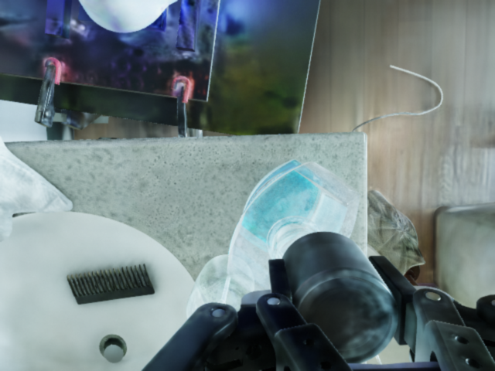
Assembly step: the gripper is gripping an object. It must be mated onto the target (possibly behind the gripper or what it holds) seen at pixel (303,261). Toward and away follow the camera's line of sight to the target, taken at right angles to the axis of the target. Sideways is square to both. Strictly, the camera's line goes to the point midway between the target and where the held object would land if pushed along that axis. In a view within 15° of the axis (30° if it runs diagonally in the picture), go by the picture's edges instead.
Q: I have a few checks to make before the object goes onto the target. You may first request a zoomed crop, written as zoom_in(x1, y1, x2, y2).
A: zoom_in(220, 170, 400, 350)
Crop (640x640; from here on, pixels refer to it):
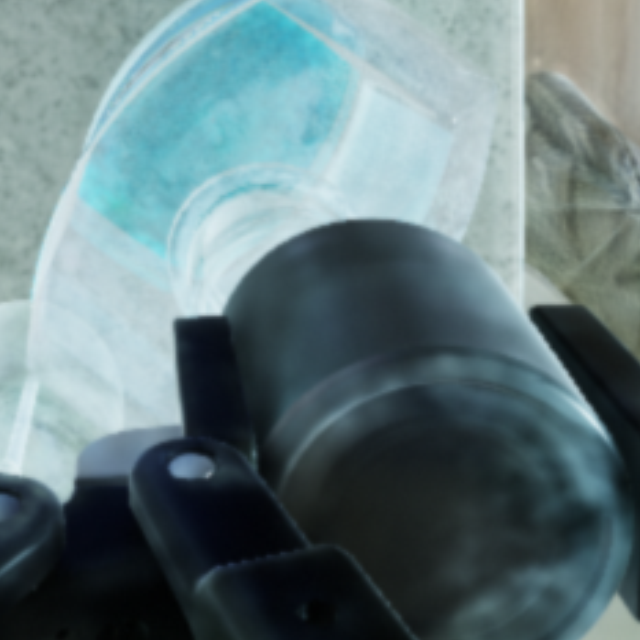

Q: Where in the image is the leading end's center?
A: (367, 360)

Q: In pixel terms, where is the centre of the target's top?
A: (296, 326)

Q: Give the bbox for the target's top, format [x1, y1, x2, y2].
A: [196, 229, 395, 422]

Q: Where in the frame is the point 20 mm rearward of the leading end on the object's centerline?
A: (399, 431)

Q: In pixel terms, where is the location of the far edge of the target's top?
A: (337, 415)

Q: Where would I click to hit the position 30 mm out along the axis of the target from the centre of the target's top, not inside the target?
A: (321, 389)

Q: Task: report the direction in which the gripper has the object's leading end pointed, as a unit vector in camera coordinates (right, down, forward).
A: [0.03, -0.19, 0.98]

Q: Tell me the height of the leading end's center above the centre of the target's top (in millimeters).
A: 42.6

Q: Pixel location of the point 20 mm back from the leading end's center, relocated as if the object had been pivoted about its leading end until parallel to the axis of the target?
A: (398, 416)

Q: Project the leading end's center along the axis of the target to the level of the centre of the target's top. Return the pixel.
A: (322, 276)

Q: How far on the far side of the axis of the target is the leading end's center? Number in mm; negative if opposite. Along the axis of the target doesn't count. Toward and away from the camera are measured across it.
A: -6.1

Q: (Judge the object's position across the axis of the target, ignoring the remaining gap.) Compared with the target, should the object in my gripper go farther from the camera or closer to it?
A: It should go farther from the camera.

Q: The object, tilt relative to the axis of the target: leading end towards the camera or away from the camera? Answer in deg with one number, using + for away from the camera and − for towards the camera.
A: -5

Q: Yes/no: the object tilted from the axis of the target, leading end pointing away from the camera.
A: no
